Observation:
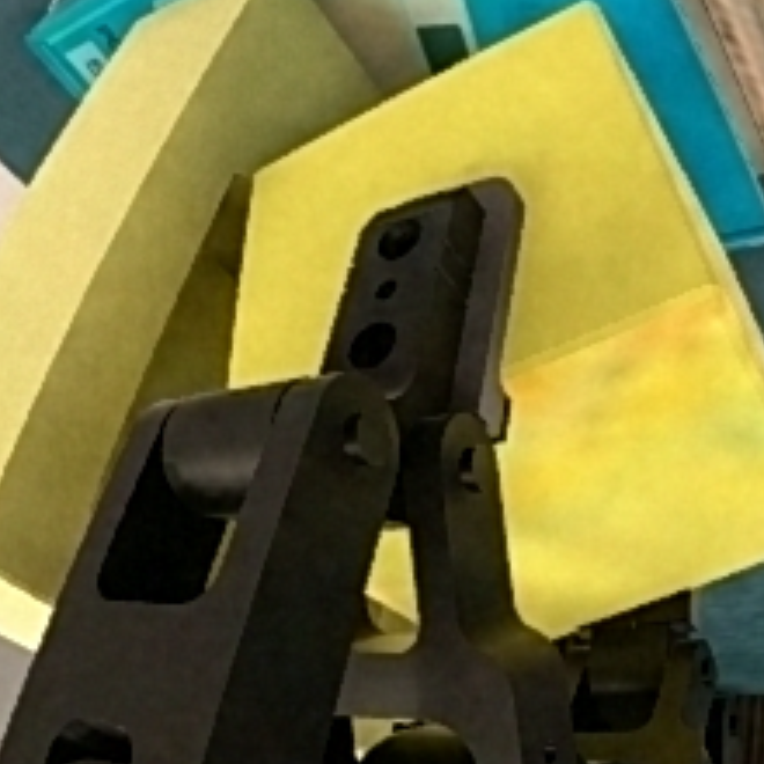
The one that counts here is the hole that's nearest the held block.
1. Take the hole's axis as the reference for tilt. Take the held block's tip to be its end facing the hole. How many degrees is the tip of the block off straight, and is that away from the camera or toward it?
10°, toward the camera
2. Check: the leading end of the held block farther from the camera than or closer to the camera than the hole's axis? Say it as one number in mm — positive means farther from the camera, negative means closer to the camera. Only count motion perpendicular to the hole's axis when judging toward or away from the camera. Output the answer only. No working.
-0.1
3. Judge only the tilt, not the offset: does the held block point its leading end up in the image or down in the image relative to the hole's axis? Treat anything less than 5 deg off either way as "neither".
Down
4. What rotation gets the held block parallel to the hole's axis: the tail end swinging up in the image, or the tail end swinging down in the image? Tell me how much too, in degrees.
Down, 15 deg
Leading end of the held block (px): [357, 426]
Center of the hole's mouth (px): [296, 434]
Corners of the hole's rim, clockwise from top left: [235, 166], [433, 378], [367, 677], [87, 516]
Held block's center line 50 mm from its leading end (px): [609, 313]
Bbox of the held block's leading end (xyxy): [212, 174, 480, 666]
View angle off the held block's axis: 64 deg
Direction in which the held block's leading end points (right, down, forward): [-0.89, 0.43, 0.16]
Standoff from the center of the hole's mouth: 14.7 mm
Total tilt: 18 deg
